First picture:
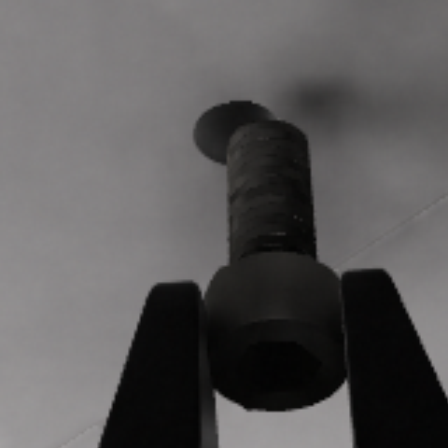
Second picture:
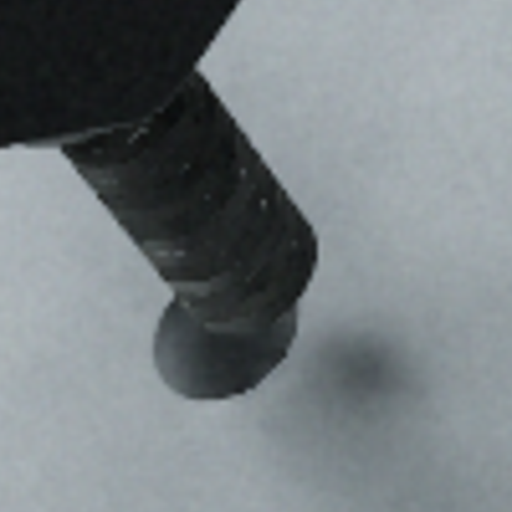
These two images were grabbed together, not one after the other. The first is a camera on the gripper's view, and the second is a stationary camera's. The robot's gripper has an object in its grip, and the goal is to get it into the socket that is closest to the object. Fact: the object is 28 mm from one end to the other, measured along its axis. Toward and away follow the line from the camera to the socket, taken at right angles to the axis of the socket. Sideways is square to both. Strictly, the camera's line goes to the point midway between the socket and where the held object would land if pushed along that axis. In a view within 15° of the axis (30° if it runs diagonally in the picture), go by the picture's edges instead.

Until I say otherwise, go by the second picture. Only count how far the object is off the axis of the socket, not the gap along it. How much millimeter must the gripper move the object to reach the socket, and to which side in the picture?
3.2 mm to the left
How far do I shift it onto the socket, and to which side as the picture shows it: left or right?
3.2 mm to the left
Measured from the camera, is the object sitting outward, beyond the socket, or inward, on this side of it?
Inward
